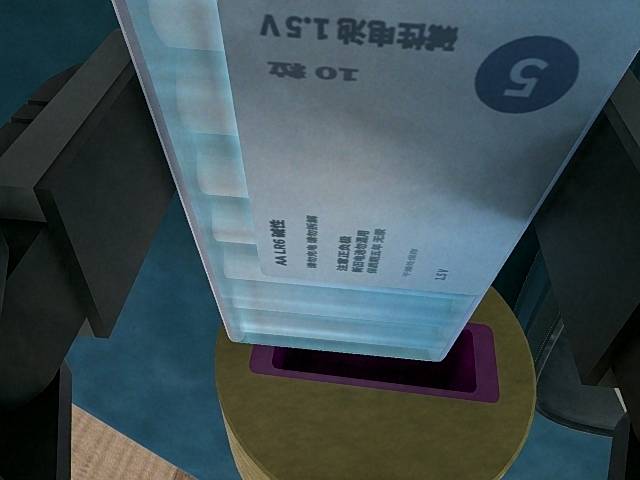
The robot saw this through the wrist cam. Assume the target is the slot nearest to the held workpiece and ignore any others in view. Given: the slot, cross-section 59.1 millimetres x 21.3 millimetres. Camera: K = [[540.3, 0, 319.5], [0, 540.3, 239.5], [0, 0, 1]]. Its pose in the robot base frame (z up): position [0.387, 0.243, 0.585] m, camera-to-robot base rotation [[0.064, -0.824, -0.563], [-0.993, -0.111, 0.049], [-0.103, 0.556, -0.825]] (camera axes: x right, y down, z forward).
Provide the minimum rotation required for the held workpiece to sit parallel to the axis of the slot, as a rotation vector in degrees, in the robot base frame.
[0, 10, 0]

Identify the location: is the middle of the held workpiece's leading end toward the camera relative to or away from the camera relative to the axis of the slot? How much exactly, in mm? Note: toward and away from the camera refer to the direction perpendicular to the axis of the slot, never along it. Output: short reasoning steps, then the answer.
Leading end at [337, 325], slot at [374, 347]
Gap along the axis ≈ 22.3 mm
Pushed straight in, it lands at [332, 366]
Its miss has a component of 26.0 px toward the camera
Scale that way ≈ 3.03 px/mm
Offset = 26.0 / 3.03 = 8.6 mm
Answer: 8.6 mm toward

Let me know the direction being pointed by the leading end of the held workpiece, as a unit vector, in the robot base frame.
[-0.91, 0.00, -0.42]

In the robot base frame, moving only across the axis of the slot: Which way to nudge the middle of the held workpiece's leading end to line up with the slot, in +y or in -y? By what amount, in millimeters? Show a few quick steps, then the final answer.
Move right ≈ 11.2 mm, along [-0.02, -1.00, 0.07]
Move away from the camera ≈ 8.6 mm, along [0.25, -0.08, -0.96]
y: 11.2 × -1.0 + 8.6 × -0.08 = -11.9 mm
Answer: 11.9 mm -y

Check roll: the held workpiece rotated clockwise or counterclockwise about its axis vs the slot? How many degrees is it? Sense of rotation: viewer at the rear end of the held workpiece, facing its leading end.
1 deg counterclockwise

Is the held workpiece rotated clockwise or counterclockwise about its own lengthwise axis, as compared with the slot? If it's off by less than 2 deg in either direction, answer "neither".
neither

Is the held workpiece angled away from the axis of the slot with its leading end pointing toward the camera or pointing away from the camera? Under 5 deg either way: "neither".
Away

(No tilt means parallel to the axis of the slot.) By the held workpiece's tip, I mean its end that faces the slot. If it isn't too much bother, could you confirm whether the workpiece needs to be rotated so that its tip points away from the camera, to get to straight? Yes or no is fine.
No

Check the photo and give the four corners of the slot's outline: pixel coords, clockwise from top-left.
[282, 306], [472, 329], [477, 393], [270, 367]

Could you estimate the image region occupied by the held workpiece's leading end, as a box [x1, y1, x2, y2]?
[229, 288, 442, 363]

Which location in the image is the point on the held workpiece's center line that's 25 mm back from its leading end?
[342, 281]

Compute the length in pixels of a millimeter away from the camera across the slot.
2.9

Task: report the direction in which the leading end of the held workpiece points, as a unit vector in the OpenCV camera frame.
[-0.01, 0.51, 0.86]

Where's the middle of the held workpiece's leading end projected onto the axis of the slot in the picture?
[384, 305]
